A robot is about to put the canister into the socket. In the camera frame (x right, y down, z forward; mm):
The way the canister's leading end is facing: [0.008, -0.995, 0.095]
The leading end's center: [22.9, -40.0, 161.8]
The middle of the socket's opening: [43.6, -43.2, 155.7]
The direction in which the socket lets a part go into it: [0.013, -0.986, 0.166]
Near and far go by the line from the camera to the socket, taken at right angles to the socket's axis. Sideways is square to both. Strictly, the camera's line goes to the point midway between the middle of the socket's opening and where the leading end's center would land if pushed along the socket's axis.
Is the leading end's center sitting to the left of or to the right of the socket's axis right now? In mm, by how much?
Left, 22 mm
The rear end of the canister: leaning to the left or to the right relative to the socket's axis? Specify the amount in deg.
Left, 1°
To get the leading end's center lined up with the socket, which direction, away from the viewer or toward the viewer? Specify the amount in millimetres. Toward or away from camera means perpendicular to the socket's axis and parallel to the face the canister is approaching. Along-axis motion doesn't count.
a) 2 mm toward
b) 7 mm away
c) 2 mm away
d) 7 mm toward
a
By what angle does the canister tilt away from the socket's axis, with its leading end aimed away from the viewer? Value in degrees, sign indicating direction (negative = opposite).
-4
